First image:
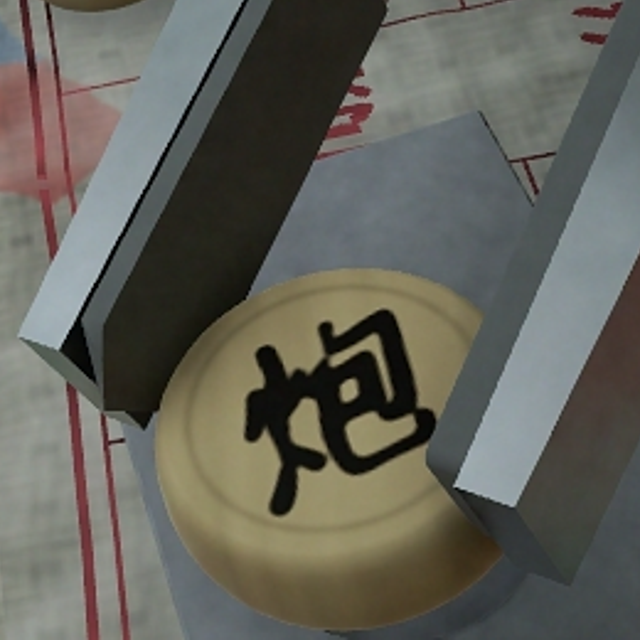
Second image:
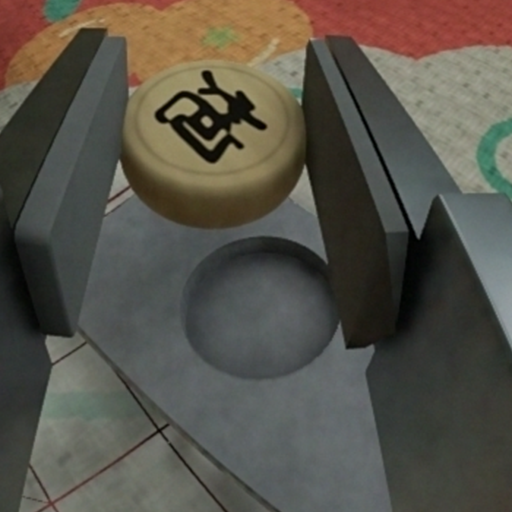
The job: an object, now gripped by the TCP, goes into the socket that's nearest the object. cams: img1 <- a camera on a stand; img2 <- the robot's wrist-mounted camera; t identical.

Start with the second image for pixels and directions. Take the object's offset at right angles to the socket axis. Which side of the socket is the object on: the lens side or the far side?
the far side
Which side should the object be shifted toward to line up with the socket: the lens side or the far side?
the lens side
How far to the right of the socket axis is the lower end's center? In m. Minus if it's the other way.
-0.004
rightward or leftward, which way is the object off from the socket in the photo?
leftward
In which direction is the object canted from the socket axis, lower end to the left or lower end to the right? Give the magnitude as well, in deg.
8 deg left
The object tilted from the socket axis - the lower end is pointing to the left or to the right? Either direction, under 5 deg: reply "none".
left
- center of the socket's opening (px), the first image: [387, 496]
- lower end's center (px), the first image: [359, 484]
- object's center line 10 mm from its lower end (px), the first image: [332, 407]
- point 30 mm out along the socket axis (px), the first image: [365, 312]
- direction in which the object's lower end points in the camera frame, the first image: [0.29, 0.68, 0.67]
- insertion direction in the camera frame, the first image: [0.18, 0.64, 0.75]
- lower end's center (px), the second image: [212, 163]
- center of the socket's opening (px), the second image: [260, 303]
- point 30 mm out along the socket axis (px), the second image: [246, 208]
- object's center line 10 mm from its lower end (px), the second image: [213, 119]
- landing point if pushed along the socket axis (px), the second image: [229, 249]
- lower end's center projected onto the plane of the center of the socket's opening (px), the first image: [379, 629]
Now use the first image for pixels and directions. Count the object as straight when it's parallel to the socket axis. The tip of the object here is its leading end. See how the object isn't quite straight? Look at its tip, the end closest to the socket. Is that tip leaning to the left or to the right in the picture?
Right
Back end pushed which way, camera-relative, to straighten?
Toward the camera.
